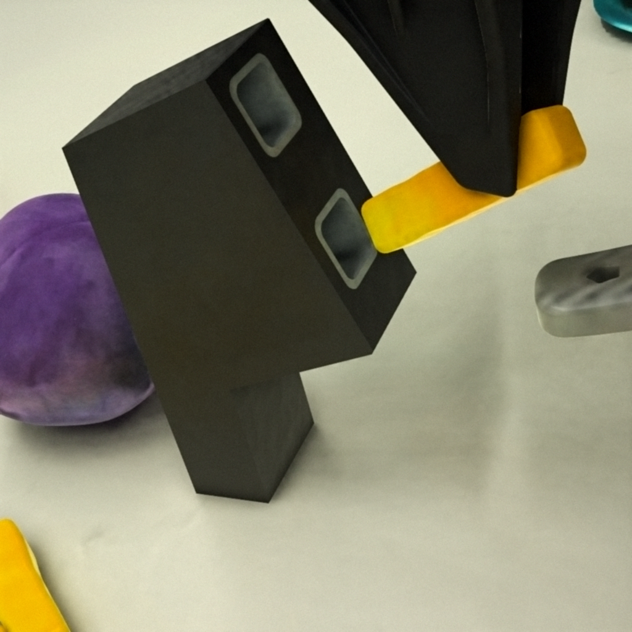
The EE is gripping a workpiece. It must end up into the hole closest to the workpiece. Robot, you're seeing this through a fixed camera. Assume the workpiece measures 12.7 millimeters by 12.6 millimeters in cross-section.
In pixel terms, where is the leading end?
(379, 228)
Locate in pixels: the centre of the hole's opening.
(347, 238)
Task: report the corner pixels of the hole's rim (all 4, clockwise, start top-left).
(342, 193), (374, 247), (351, 284), (317, 228)
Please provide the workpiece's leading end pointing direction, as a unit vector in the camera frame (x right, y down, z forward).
[-0.62, 0.28, 0.73]
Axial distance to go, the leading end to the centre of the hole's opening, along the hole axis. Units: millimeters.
9.4 mm
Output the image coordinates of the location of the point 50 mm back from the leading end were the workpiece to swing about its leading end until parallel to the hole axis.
(587, 159)
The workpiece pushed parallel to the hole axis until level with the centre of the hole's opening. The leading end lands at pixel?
(345, 239)
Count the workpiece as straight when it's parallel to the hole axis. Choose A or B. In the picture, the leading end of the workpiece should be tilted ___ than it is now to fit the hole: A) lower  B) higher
B
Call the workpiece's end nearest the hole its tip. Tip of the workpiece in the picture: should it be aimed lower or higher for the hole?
higher
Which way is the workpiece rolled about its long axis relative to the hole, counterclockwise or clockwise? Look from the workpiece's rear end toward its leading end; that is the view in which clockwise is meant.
clockwise
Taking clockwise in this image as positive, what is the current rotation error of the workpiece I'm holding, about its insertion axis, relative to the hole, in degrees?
+25.1°
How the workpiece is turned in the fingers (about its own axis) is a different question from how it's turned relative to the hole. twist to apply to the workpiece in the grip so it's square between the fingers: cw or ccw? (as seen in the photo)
ccw
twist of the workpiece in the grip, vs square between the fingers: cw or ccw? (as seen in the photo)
cw
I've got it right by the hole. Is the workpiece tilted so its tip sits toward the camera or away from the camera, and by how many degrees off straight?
Tip away from the camera, 11.4°
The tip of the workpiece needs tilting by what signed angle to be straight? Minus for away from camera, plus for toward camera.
+11.4°
